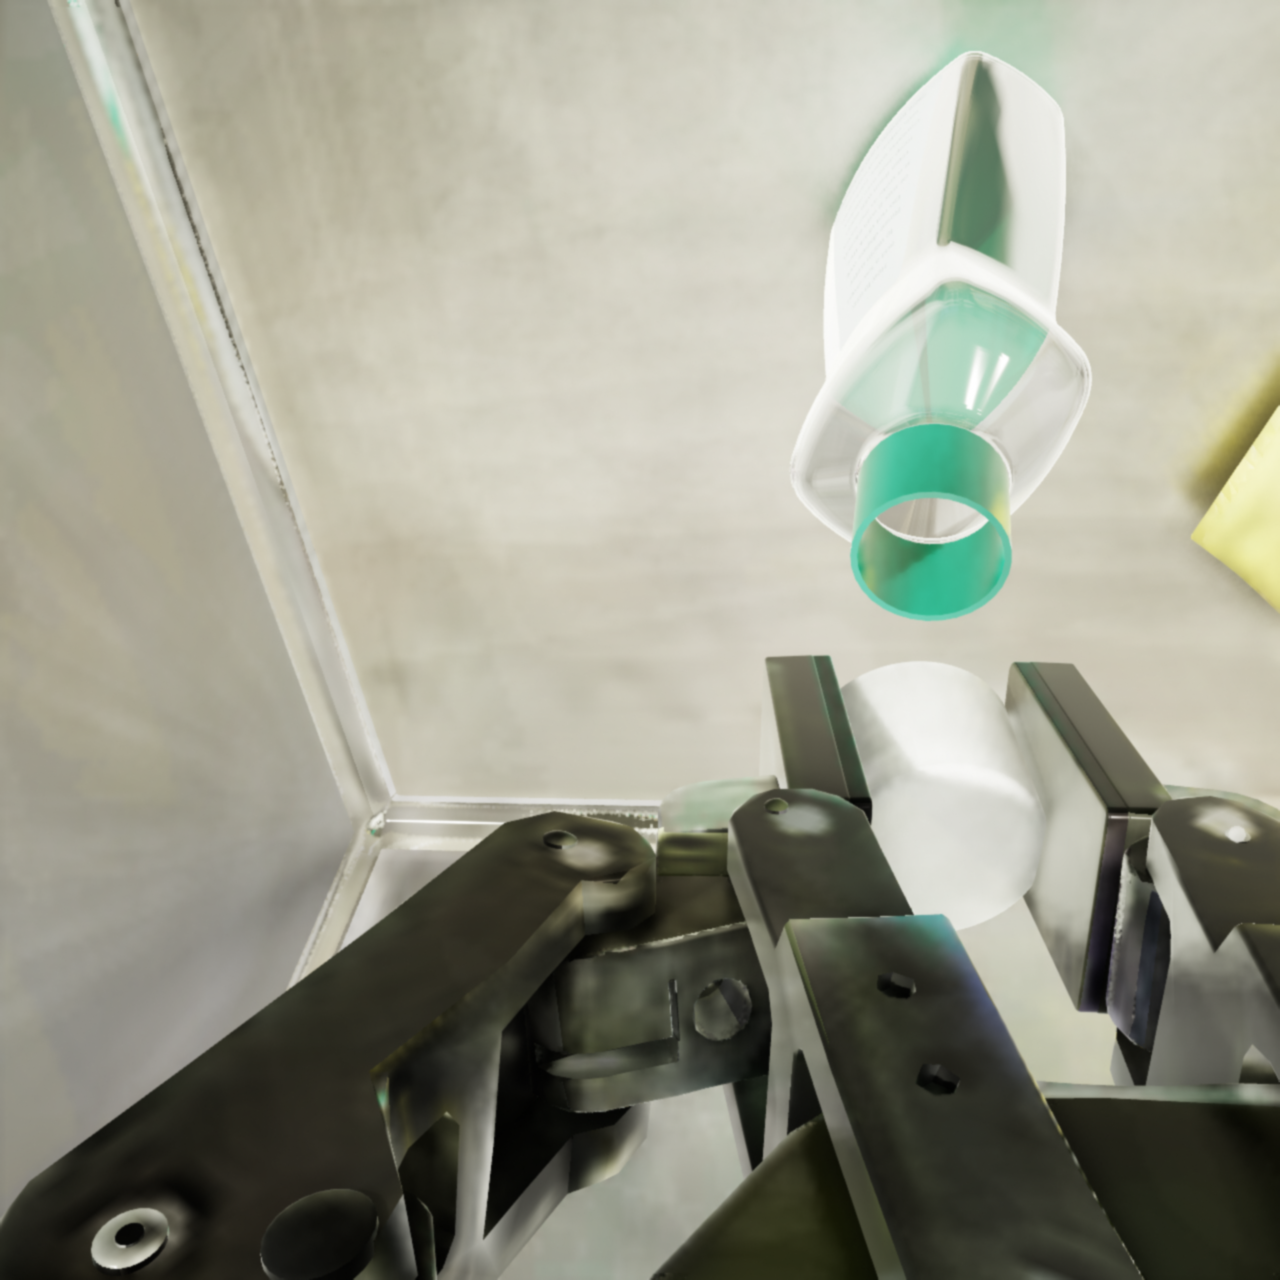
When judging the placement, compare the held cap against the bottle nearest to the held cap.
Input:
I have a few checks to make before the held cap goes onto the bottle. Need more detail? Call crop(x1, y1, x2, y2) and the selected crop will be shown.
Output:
crop(620, 430, 1150, 960)
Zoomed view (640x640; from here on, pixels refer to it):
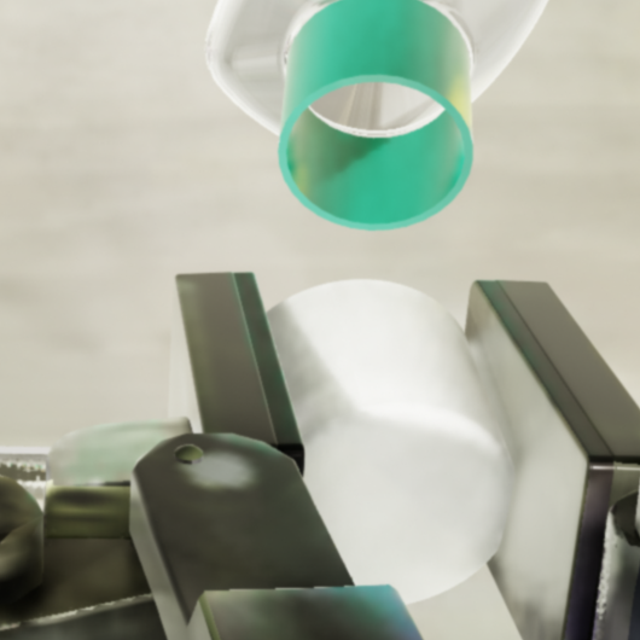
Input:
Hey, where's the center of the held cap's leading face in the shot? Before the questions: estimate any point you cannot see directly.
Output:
(348, 380)
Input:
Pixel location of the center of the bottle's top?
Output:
(374, 155)
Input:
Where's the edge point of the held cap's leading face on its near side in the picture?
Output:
(349, 278)
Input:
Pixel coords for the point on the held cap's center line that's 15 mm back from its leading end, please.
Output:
(377, 486)
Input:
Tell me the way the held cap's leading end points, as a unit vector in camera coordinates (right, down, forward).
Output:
[-0.02, -0.54, 0.84]
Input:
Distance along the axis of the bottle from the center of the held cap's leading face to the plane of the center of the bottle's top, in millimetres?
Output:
32.1 mm
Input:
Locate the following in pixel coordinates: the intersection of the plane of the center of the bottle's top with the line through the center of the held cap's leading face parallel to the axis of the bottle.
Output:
(357, 175)
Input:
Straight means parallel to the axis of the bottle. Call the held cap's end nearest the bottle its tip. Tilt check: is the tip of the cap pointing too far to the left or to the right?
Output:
left
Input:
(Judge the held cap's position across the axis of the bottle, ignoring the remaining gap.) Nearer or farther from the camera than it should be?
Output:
farther
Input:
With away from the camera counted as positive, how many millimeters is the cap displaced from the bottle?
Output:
2.6 mm
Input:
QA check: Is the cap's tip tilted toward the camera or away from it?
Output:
The tip is tilted 6° away from the camera.
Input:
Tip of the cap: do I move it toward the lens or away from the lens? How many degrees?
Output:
Toward the lens, 6°
